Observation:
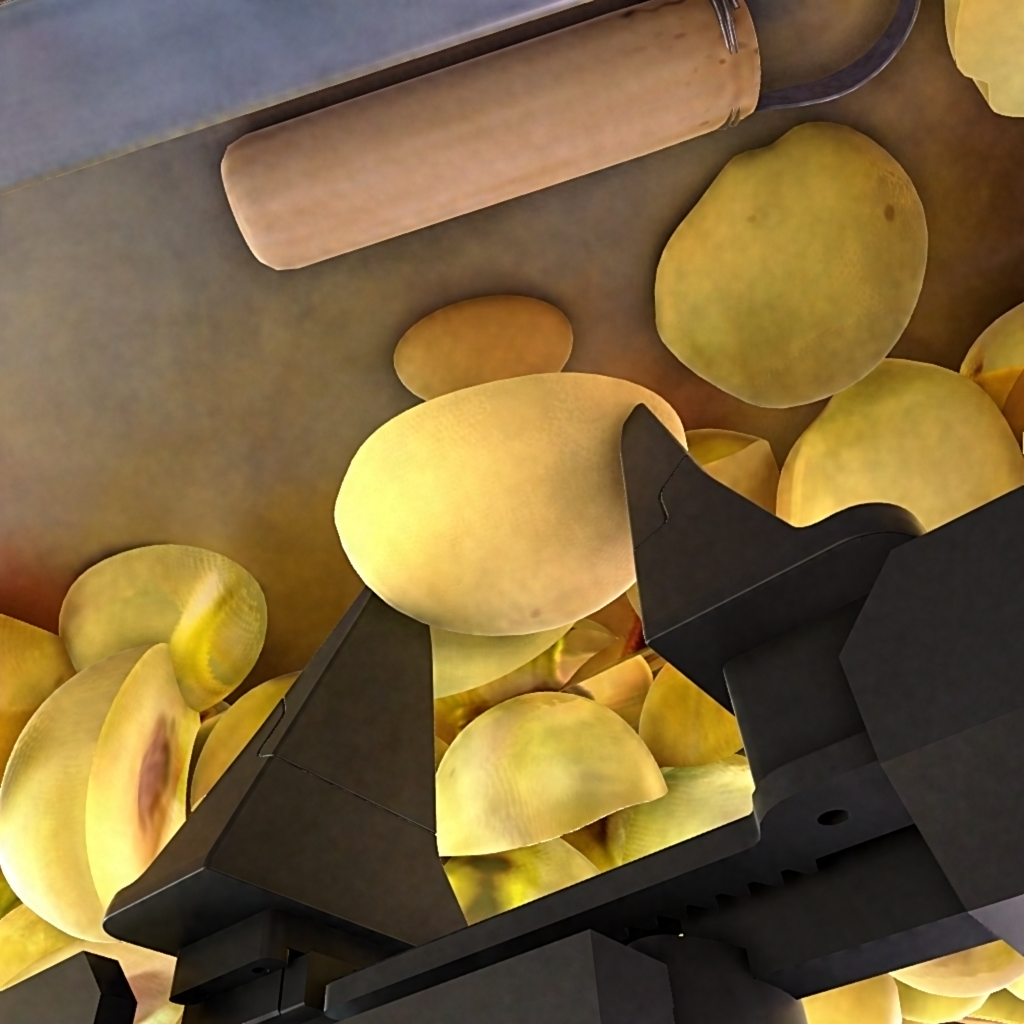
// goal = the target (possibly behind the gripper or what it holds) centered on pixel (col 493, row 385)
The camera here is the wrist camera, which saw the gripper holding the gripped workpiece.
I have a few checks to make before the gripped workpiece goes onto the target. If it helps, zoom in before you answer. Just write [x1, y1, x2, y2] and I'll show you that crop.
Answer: [250, 250, 710, 710]
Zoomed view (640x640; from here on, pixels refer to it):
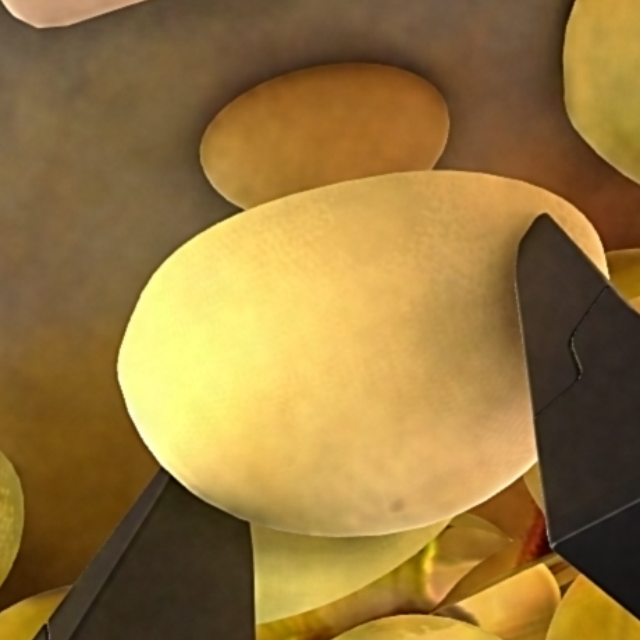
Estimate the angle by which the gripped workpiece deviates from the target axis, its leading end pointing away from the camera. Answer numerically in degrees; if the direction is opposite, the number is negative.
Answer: -5.4
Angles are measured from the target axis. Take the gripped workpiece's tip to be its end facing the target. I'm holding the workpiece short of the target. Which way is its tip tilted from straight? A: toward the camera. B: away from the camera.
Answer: A
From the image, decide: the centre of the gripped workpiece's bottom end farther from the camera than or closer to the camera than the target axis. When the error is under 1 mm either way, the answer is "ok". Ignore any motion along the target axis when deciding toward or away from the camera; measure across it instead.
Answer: Closer
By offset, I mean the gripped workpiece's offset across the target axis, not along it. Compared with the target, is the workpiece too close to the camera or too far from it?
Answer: Too close
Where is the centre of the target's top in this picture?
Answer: (339, 188)
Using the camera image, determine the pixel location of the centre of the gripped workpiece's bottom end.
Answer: (364, 327)
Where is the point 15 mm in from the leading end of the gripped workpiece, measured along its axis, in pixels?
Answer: (388, 412)
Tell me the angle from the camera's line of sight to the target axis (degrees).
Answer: 41.1
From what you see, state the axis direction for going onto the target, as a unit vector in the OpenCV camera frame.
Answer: [-0.21, -0.73, 0.66]
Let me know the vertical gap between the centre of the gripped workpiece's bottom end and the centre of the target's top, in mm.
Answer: 32.4
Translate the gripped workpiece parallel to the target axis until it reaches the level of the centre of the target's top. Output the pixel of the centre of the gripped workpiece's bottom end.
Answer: (322, 182)
